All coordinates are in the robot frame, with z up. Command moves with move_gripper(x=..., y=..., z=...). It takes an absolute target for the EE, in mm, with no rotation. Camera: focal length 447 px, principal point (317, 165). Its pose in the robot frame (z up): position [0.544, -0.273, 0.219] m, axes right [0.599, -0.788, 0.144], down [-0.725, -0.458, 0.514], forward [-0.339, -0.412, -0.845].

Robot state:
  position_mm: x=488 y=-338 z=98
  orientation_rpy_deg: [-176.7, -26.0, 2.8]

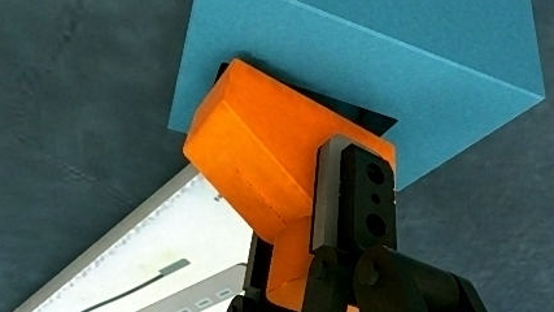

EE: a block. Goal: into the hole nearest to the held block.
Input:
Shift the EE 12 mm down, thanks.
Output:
move_gripper(x=488, y=-338, z=86)
